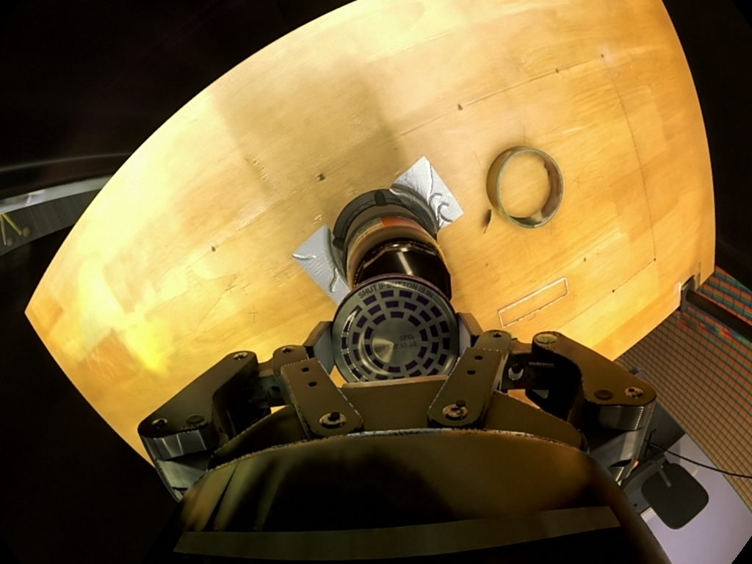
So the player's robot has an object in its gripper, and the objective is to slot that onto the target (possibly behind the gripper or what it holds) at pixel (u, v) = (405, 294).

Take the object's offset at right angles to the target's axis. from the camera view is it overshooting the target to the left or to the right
to the left

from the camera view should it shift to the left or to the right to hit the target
to the right

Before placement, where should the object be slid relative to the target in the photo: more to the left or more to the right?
It should be slid more to the right.

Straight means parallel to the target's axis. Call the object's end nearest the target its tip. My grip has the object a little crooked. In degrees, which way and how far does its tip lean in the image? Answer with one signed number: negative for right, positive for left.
-2°

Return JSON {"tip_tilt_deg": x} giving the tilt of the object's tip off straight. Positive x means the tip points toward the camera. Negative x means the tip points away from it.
{"tip_tilt_deg": -16}

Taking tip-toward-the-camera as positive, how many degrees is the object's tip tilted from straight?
-16 degrees

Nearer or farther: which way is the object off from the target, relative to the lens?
Farther

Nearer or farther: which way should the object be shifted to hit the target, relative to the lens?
Nearer
